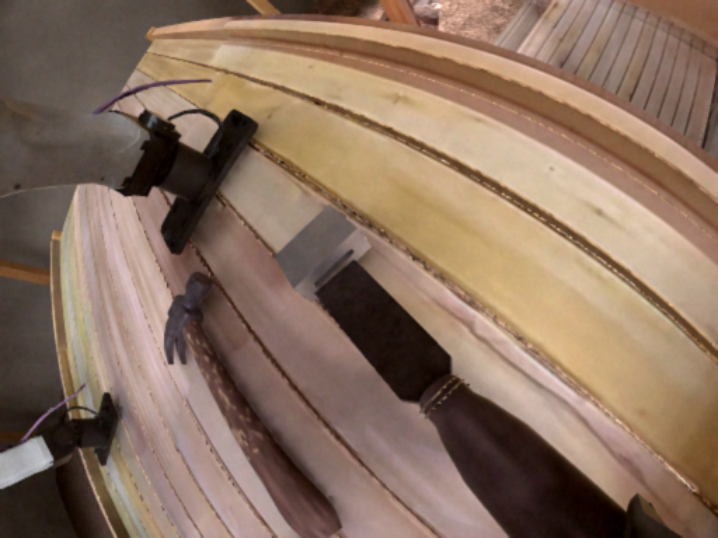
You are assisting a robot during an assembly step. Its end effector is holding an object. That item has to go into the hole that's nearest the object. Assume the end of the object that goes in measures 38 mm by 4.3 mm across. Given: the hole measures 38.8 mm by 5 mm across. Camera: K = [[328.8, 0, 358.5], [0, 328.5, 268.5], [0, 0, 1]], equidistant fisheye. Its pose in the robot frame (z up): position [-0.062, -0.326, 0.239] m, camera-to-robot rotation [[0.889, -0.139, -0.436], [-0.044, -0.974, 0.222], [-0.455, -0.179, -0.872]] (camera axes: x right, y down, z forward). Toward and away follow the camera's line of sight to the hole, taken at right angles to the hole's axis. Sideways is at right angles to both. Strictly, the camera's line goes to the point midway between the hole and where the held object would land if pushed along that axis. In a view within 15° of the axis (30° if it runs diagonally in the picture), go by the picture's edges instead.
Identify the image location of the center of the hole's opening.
(333, 268)
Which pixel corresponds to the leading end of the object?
(334, 276)
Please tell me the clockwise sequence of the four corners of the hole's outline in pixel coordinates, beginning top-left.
(312, 284), (351, 247), (355, 251), (316, 288)
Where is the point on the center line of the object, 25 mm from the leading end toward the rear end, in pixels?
(350, 295)
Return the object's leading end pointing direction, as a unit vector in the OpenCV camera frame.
[-0.49, -0.47, 0.73]
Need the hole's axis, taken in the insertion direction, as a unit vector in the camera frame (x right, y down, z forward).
[-0.48, -0.49, 0.73]
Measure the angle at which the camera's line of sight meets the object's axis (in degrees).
41
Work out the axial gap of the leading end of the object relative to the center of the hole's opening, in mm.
4.1
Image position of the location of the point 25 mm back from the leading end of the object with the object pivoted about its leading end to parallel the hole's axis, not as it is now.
(350, 295)
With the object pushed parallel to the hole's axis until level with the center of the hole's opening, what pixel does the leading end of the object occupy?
(331, 273)
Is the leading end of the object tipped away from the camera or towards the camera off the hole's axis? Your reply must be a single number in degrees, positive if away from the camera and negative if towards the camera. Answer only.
0
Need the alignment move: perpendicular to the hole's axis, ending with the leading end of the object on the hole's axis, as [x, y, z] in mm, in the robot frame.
[2.5, 3.3, 1.4]
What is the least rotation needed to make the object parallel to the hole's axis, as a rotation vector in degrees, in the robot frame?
[0, 0, -1]
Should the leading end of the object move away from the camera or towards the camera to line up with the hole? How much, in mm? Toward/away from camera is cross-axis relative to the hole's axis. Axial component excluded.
2.7 mm towards
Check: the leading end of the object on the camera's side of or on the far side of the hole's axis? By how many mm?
2.7 mm to the far side
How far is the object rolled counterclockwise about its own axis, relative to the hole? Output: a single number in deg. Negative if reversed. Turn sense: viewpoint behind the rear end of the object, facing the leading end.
-5
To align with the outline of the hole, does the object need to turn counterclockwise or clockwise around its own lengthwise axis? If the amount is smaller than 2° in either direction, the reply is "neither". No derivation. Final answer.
Counterclockwise
